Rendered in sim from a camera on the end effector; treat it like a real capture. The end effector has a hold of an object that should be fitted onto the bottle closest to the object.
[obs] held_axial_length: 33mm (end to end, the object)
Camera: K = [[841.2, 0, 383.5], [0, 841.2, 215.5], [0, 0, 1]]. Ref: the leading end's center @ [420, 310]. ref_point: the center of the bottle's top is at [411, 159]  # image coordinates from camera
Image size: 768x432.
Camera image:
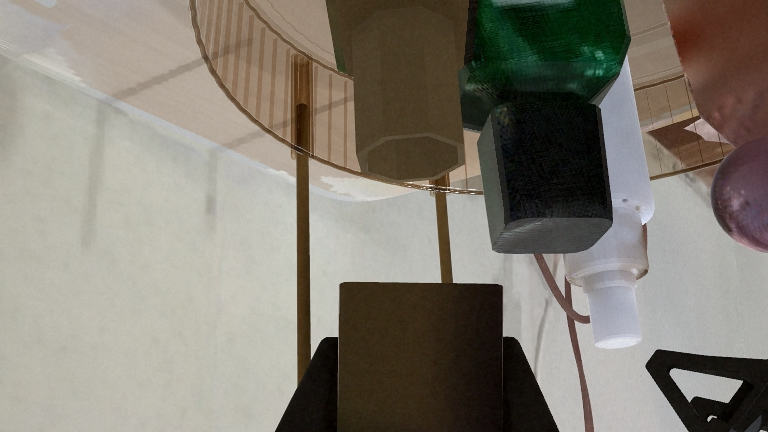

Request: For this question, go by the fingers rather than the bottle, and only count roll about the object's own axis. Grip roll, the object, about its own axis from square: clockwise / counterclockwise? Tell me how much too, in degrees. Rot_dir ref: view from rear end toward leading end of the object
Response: Clockwise, 2°
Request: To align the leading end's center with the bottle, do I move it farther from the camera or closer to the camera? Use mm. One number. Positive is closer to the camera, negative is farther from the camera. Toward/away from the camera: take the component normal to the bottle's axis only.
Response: -7
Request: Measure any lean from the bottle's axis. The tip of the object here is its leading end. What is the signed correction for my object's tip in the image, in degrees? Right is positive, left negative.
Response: -4°
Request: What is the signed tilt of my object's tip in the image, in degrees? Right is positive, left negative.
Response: 4°
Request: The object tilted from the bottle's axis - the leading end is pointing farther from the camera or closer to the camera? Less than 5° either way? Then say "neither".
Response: neither
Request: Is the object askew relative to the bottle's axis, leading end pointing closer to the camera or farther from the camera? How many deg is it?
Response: Farther, 1°
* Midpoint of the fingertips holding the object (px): [419, 354]
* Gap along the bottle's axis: 34 mm
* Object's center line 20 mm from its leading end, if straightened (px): [427, 421]
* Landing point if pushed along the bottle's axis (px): [409, 142]
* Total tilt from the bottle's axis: 4°
